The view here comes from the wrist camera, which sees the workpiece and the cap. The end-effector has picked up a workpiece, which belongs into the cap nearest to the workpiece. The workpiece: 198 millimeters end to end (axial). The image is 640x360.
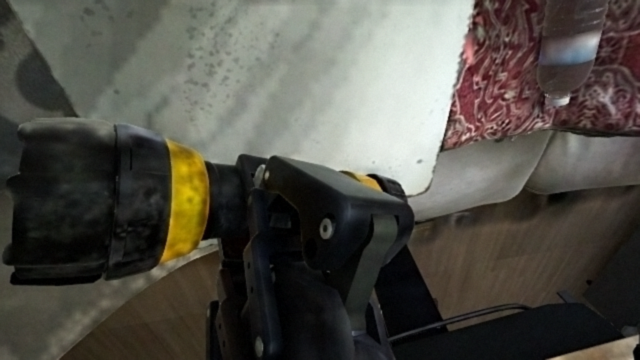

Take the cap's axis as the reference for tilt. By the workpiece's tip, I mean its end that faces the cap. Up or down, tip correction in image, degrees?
Down 4°
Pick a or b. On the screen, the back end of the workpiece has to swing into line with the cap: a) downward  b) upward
b
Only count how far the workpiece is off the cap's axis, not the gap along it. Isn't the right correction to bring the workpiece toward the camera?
No
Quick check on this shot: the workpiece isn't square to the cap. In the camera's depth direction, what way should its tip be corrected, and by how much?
Toward the camera, 12°
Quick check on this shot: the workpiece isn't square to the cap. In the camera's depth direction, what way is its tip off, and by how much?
Away from the camera, 12°
